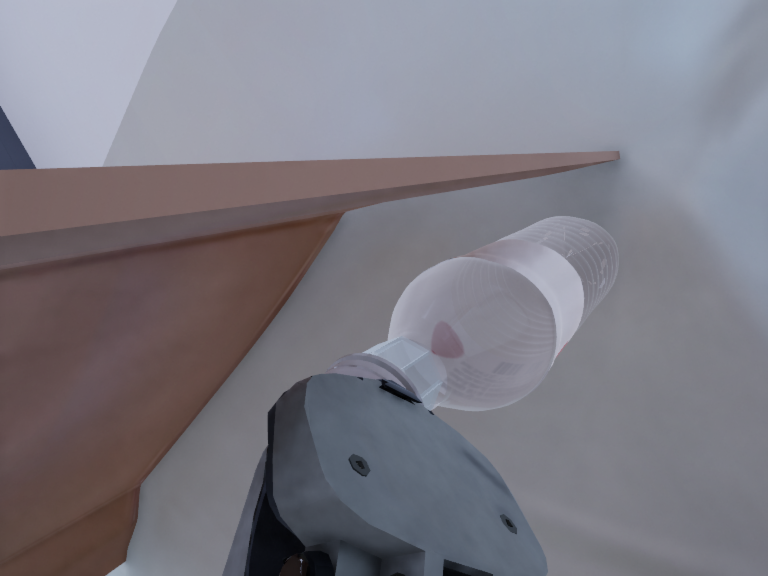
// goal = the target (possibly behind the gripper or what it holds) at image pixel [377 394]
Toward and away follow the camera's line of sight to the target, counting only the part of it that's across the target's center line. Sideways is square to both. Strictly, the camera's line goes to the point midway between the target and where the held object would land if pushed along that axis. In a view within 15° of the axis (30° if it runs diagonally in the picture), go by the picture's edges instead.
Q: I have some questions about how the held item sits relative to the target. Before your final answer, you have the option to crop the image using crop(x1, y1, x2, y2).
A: crop(300, 320, 510, 530)
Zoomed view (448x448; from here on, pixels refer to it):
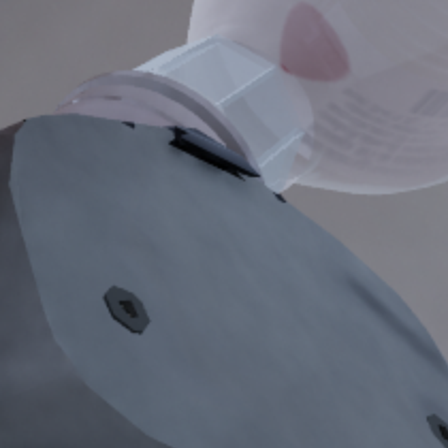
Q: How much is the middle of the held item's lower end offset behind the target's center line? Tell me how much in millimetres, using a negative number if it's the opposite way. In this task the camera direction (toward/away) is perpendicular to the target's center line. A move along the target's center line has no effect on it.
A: -2.1
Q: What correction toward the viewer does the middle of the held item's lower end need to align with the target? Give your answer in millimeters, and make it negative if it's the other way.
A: -2.1
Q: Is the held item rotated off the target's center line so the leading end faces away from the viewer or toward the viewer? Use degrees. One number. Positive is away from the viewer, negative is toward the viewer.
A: 1
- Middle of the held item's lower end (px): [153, 183]
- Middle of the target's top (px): [165, 158]
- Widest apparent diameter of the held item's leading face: 250 px
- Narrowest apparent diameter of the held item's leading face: 185 px
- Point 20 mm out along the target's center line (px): [78, 218]
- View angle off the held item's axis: 43°
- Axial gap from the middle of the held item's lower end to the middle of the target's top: 7.2 mm
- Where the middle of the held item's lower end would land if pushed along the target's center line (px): [182, 163]
